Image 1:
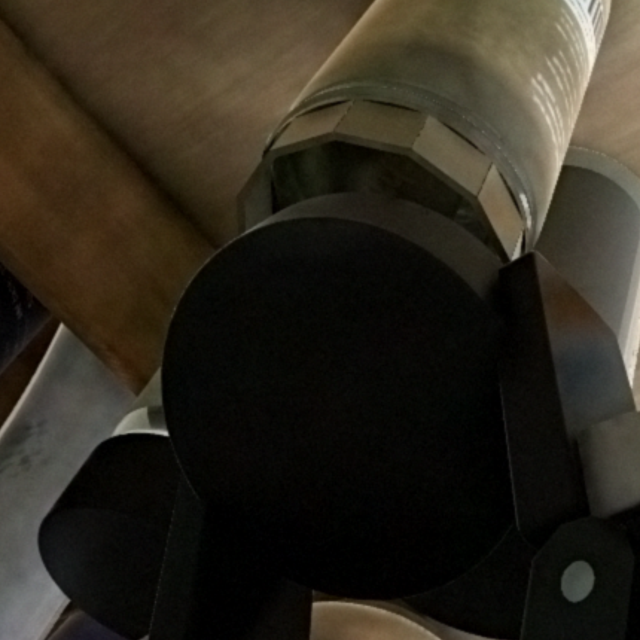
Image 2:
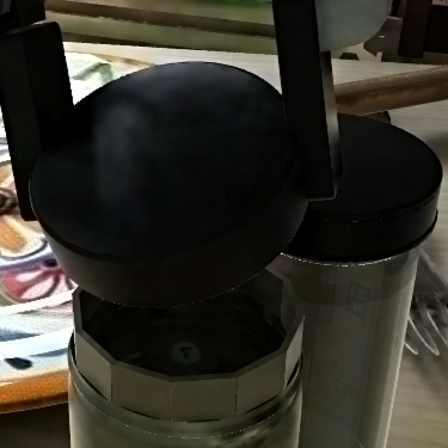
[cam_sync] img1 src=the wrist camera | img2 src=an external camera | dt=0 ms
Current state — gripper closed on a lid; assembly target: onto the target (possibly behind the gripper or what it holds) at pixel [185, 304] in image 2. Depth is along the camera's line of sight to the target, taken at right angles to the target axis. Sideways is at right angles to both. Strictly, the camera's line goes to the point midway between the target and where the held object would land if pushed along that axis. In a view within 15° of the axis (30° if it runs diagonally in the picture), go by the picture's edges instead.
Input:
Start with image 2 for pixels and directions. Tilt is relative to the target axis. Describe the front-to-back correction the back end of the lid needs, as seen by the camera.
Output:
Leaning away from the camera

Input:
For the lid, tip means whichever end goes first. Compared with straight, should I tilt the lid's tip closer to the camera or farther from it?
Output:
Closer to the camera.

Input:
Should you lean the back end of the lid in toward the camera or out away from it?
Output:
away

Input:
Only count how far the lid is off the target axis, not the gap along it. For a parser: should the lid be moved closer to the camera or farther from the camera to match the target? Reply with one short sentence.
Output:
It should be moved closer to the camera.

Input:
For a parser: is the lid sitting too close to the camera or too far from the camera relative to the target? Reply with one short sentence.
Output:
It is too far from the camera.

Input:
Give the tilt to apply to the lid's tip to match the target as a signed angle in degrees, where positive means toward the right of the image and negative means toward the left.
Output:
-14°

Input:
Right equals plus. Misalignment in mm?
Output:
-2 mm

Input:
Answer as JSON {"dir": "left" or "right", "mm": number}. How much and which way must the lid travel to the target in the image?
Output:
{"dir": "right", "mm": 2}
